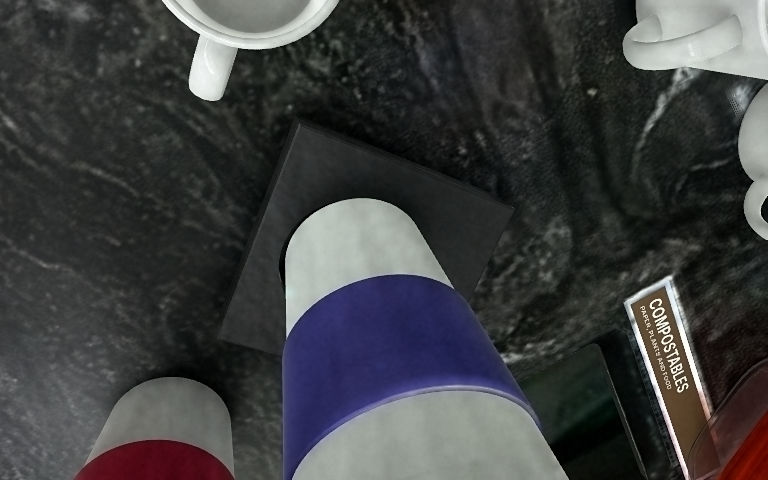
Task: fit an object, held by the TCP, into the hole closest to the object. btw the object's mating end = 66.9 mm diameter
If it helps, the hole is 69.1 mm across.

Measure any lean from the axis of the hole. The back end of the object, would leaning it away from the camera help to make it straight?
No
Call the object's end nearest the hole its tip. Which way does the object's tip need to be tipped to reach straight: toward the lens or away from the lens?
Away from the lens, by 16°.
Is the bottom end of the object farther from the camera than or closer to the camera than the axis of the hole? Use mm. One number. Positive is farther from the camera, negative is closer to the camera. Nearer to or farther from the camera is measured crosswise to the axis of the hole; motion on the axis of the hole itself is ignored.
-10.0
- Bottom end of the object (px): (353, 252)
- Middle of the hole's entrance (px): (348, 266)
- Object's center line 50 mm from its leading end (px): (374, 325)
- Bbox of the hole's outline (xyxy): [278, 200, 414, 328]
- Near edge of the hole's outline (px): (323, 205)
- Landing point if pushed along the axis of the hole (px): (350, 245)
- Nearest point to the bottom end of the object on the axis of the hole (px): (351, 274)
